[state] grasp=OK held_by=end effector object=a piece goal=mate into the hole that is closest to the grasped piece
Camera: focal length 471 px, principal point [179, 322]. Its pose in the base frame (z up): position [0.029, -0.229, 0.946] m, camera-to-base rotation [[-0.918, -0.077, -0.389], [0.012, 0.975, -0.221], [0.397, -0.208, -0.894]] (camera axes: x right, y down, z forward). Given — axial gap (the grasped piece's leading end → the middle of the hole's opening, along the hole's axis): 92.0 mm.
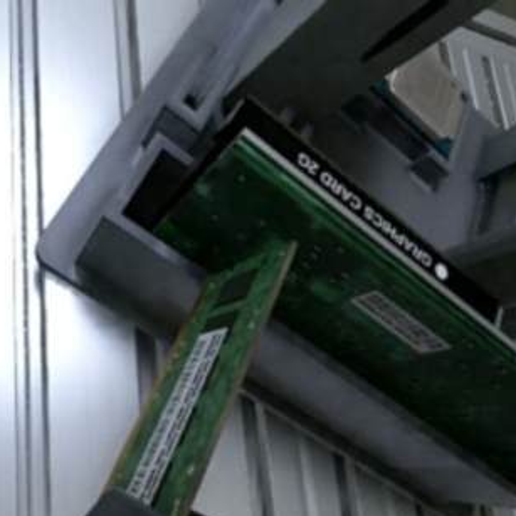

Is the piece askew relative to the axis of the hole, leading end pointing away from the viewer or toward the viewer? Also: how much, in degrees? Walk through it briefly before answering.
If it were straight, the piece would be seen about 58° from end-on
It's seen about 56° from end-on
Its back end leans 58 - 56 = 2° toward the viewer, so its leading end points away from the viewer
So: Away, 2 degrees
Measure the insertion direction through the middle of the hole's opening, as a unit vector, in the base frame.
[-0.47, -0.88, 0.00]
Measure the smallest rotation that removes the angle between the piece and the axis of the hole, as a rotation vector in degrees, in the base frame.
[-2, 1, 0]
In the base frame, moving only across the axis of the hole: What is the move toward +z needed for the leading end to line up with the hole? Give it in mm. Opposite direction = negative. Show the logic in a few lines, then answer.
Move to the right ≈ 12.9 mm, along [-0.81, 0.43, 0.40]
Move away from the viewer ≈ -4.5 mm, along [-0.35, 0.19, -0.92]
z: 12.9 × 0.4 + -4.5 × -0.92 = 9.3 mm
So: 9.3
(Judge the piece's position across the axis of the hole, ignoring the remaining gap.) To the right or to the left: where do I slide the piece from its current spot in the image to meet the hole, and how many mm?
To the right, 12.9 mm
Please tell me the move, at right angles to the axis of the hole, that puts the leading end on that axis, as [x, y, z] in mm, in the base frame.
[-8.9, 4.7, 9.3]
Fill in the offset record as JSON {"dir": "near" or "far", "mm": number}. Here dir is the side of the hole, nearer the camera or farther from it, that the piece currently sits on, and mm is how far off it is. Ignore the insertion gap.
{"dir": "far", "mm": 4.5}
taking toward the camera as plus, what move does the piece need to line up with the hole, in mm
+4.5 mm
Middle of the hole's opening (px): [405, 26]
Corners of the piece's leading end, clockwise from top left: [206, 277], [293, 240], [298, 244], [210, 281]
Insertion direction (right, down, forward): [0.42, -0.83, 0.38]
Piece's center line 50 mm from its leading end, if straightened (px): [151, 467]
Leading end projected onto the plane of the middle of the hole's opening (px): [357, 28]
